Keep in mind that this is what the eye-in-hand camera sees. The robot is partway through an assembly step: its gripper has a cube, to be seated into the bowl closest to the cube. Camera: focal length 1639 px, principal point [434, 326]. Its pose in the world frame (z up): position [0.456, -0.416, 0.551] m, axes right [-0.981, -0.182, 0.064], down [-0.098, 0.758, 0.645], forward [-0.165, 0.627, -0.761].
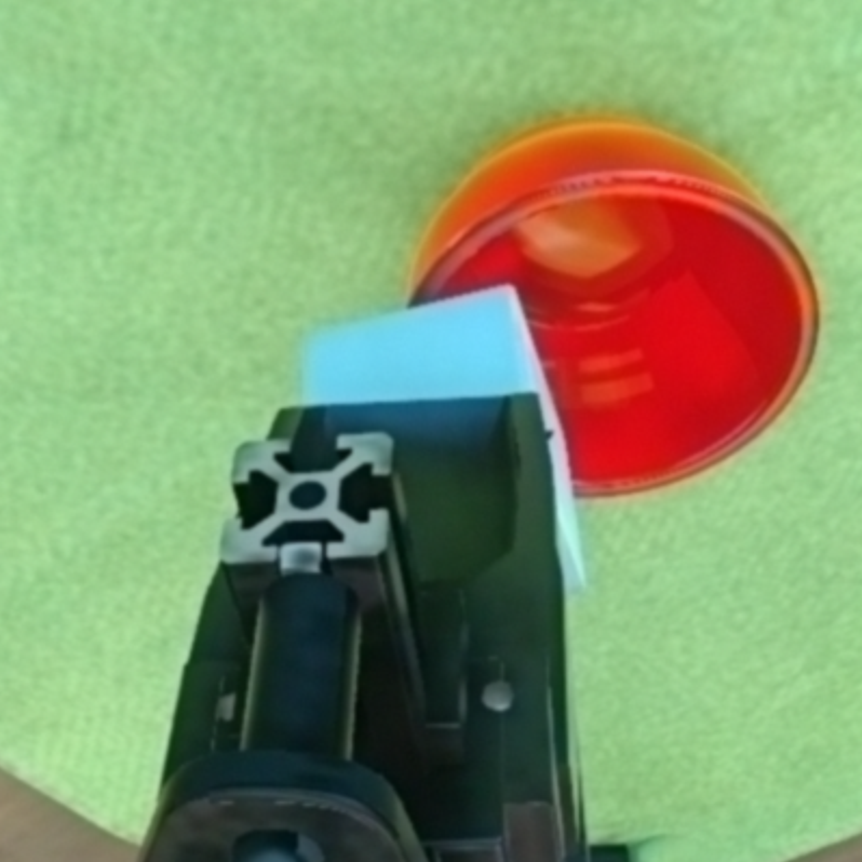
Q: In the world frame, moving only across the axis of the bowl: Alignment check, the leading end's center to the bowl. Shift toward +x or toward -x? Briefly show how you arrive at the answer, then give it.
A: Move to the right ≈ 19.3 mm, along [-0.94, -0.33, 0.00]
Move away from the viewer ≈ 2.2 mm, along [-0.33, 0.94, 0.00]
x: 19.3 × -0.94 + 2.2 × -0.33 = -18.9 mm
Answer: -x

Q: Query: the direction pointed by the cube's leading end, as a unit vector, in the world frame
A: [-0.01, -0.02, -1.00]

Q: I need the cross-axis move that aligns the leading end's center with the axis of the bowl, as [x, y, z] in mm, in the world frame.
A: [-19.0, -4.3, 0.0]

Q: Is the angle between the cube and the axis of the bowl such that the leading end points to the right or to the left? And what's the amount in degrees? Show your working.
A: Leading end at [437, 384]
10 mm back along its center line: [442, 449]
If it were straight, that would be at [443, 448]
The difference has a component of 1.7 px to the left
At about 9.47 px/mm, that's 1.7 / 9.47 = 0.2 mm
Its tail end leans asin(0.2 / 10) = 1° that way, so its leading end points to the right
Answer: 1° right

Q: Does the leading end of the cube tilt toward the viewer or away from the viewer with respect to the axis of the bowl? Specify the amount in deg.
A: 1° toward

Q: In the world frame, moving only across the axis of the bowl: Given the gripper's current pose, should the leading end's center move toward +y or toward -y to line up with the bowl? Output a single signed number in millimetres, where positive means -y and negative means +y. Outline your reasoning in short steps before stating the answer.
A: Move to the right ≈ 19.3 mm, along [-0.94, -0.33, 0.00]
Move away from the viewer ≈ 2.2 mm, along [-0.33, 0.94, 0.00]
y: 19.3 × -0.33 + 2.2 × 0.94 = -4.3 mm
Answer: 4.3

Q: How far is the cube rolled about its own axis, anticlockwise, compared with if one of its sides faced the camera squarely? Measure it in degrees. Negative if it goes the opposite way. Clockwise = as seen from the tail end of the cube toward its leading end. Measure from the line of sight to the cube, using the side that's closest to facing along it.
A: 13

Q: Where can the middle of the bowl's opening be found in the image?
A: [609, 353]

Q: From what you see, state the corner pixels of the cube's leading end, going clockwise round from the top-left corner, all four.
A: [301, 330], [512, 277], [564, 434], [370, 480]

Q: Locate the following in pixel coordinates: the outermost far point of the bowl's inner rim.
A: [623, 483]

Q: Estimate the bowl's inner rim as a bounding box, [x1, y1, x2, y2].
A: [420, 198, 798, 485]

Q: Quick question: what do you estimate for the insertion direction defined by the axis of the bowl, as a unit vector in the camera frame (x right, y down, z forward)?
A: [-0.06, -0.65, 0.76]

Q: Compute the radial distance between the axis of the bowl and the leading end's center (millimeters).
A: 19.5
